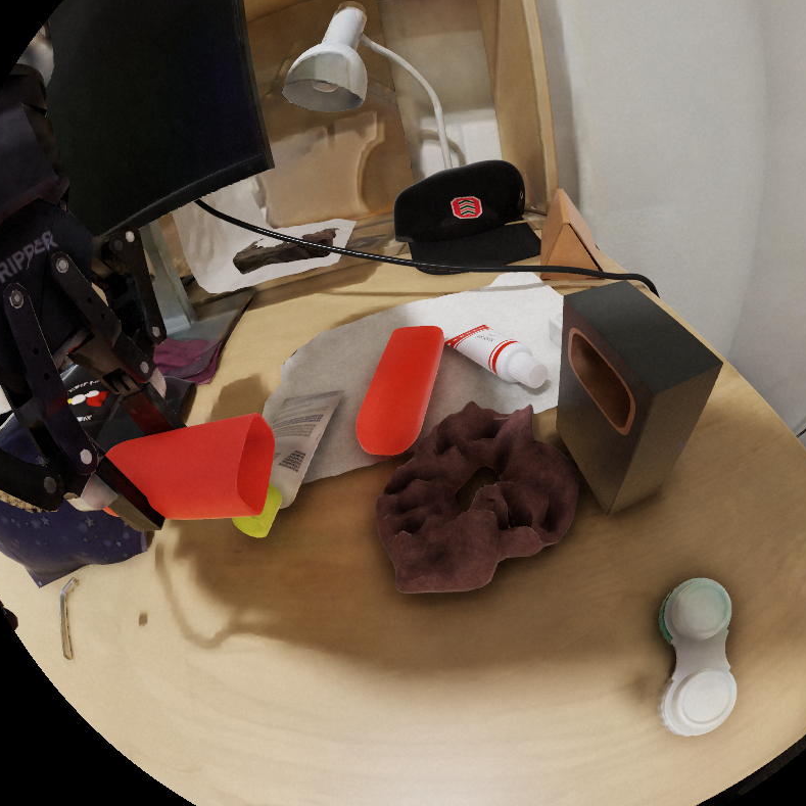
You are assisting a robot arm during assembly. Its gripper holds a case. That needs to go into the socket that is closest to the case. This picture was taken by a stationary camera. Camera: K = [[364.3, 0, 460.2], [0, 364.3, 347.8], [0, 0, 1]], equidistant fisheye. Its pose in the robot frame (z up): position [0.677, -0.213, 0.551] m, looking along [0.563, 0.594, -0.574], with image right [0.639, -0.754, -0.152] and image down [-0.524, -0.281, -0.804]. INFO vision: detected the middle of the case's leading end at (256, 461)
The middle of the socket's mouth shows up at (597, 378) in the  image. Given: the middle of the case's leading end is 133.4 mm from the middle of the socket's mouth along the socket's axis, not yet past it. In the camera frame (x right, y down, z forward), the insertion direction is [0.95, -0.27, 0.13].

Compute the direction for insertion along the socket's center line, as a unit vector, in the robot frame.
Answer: [0.82, -0.57, 0.00]
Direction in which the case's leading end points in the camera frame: [0.97, -0.22, 0.04]
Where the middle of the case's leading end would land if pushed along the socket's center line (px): (594, 364)
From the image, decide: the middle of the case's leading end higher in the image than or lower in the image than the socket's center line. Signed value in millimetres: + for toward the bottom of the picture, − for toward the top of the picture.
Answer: -5.6
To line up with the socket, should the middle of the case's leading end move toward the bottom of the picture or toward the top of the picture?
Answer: Down
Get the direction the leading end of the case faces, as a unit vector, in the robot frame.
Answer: [0.76, -0.64, 0.01]
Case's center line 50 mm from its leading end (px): (169, 473)
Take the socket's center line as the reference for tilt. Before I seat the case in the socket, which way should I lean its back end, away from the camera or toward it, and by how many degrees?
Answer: Toward the camera, by 4 degrees.
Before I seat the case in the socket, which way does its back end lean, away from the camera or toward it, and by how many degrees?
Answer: Away from the camera, by 4 degrees.
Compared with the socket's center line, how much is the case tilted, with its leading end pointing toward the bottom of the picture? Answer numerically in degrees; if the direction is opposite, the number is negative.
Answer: 4
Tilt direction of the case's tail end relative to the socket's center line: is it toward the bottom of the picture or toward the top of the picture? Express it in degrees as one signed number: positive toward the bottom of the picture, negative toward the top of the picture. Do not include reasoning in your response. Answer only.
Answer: -4
